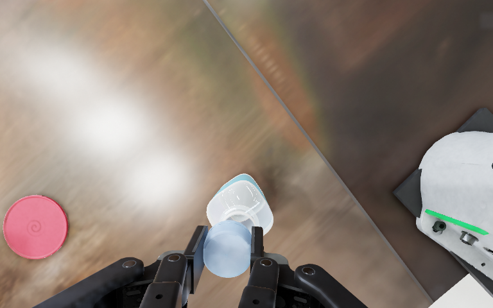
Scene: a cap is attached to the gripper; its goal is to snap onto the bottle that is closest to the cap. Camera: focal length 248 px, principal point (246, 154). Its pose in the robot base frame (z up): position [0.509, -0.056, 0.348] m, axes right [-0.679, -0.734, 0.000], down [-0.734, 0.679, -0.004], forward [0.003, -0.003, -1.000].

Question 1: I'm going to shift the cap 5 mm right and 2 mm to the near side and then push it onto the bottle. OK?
Not yet. Tilt the cap's back end 8.9° to the near side, pivoting on its leading end. Then make that move, and slide it straight on.

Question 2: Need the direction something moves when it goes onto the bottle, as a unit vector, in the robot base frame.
[0.00, 0.00, -1.00]

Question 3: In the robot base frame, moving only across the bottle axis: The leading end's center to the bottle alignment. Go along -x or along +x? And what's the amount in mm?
2 mm -x

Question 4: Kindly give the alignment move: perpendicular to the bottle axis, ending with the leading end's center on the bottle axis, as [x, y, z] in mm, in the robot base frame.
[-2.4, -4.8, 0.0]

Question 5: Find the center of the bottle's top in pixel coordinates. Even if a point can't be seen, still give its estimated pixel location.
(238, 231)

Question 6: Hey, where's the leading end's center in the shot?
(229, 242)

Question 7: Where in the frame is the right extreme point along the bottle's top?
(256, 234)

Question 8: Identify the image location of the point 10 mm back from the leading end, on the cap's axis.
(227, 250)

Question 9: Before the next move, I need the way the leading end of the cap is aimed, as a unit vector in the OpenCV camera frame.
[0.03, -0.15, 0.99]

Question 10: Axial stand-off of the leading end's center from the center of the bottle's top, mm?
17 mm

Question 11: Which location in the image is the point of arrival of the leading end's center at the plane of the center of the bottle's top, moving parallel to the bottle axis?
(231, 234)

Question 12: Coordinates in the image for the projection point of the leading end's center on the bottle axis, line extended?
(237, 239)

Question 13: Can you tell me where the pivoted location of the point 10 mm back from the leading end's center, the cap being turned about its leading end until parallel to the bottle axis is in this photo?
(228, 247)
